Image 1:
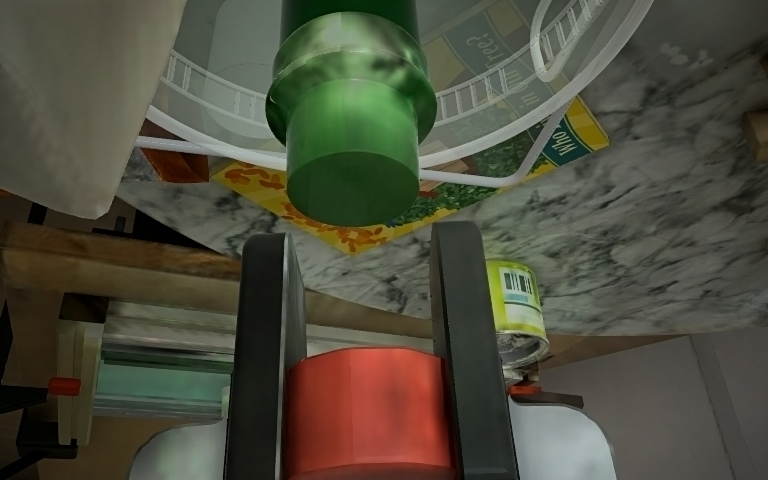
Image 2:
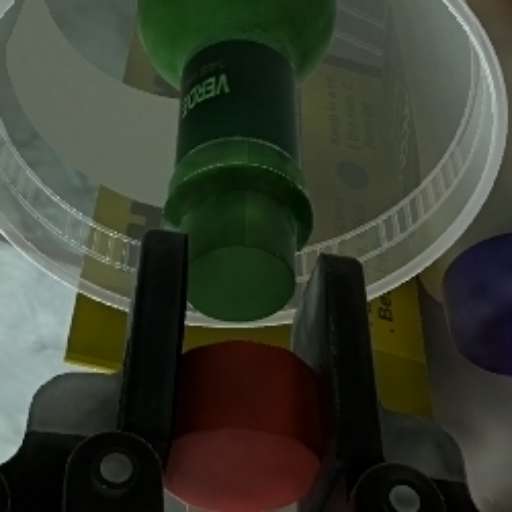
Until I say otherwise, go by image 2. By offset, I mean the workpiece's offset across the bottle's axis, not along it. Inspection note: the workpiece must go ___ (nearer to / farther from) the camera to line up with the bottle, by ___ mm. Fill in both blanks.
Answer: Farther from, 7.4 mm
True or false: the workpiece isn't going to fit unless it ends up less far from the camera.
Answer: False
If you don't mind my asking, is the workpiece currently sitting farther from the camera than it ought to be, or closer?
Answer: closer
